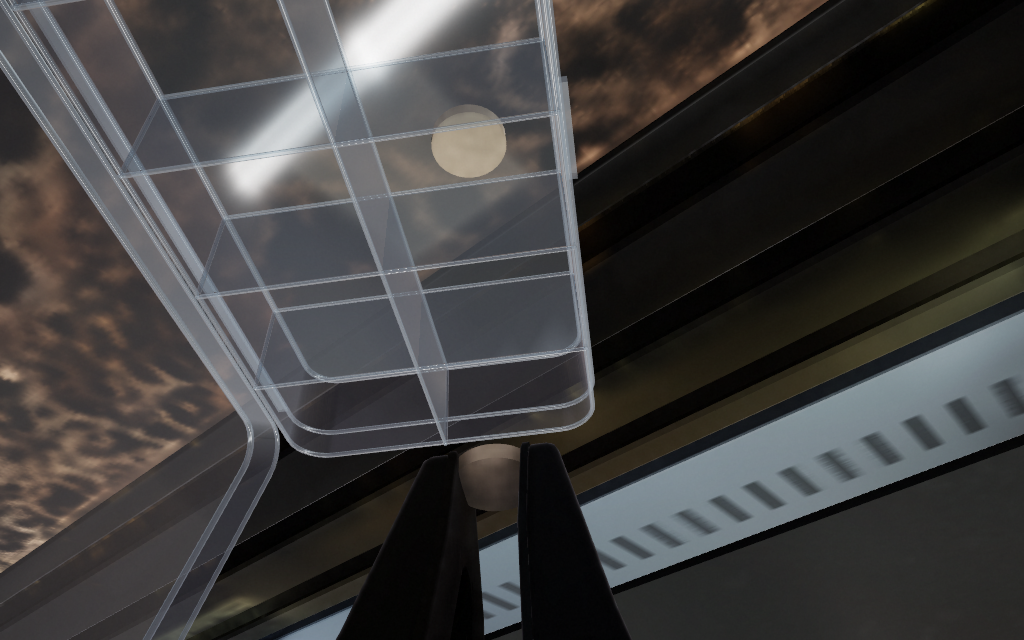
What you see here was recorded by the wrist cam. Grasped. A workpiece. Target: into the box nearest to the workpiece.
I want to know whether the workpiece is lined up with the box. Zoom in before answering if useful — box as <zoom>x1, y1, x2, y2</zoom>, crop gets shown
<zoom>260, 90, 730, 560</zoom>
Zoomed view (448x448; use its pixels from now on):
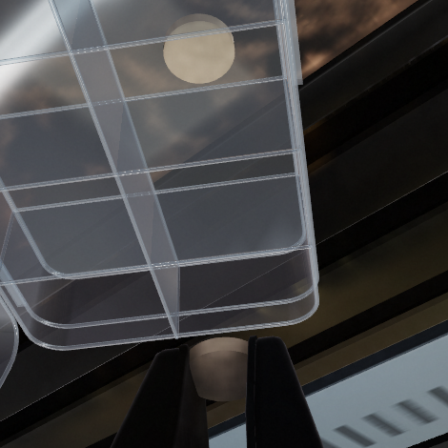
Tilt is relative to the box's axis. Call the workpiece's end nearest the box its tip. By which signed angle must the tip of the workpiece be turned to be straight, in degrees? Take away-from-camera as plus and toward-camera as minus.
-7°
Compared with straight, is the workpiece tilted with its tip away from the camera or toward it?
It's tilted with its tip away from the camera.
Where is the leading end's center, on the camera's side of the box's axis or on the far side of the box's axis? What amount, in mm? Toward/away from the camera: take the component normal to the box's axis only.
1.6 mm to the camera's side
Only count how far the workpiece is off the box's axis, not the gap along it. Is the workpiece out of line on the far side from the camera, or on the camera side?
On the camera side, 1.6 mm.
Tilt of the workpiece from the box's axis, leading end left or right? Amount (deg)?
0°
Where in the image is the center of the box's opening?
[219, 212]
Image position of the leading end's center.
[224, 356]
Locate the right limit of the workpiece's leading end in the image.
[264, 355]
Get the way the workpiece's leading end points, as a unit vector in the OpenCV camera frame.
[-0.03, -0.66, 0.75]
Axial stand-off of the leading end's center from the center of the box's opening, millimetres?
30.6 mm
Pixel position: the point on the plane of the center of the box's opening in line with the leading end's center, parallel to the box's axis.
[219, 206]
